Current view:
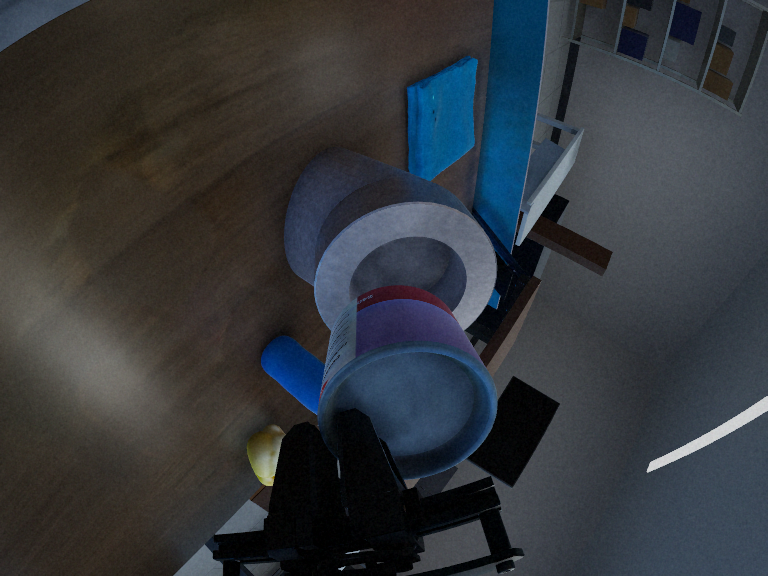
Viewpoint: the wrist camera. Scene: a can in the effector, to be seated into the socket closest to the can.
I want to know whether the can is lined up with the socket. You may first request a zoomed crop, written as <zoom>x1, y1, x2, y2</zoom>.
<zoom>220, 230, 540, 550</zoom>
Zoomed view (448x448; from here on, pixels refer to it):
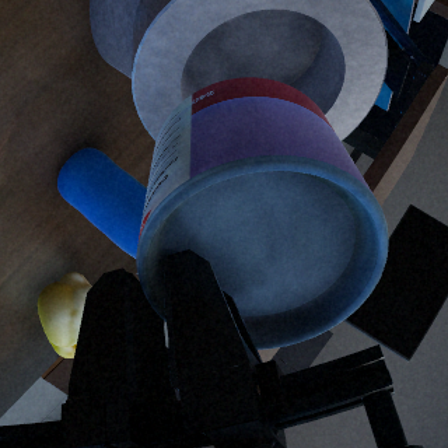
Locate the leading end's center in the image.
[245, 162]
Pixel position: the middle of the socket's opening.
[265, 83]
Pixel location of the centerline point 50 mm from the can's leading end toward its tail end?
[263, 256]
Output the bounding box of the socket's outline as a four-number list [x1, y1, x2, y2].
[181, 9, 345, 145]
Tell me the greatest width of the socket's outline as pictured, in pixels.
168 px
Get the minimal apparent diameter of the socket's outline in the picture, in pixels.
132 px
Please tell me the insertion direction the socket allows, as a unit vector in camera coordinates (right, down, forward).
[-0.14, -0.58, 0.80]
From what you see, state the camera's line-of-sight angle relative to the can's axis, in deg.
31°
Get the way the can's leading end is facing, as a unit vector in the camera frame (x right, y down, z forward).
[-0.07, -0.37, 0.93]
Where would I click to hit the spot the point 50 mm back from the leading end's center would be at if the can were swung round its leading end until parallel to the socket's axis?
[273, 284]
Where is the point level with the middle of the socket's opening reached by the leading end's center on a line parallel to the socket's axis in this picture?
[231, 99]
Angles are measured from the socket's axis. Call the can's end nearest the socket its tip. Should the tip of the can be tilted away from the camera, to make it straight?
No
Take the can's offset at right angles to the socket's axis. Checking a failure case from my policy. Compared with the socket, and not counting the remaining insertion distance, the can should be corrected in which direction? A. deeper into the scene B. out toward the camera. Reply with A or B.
B
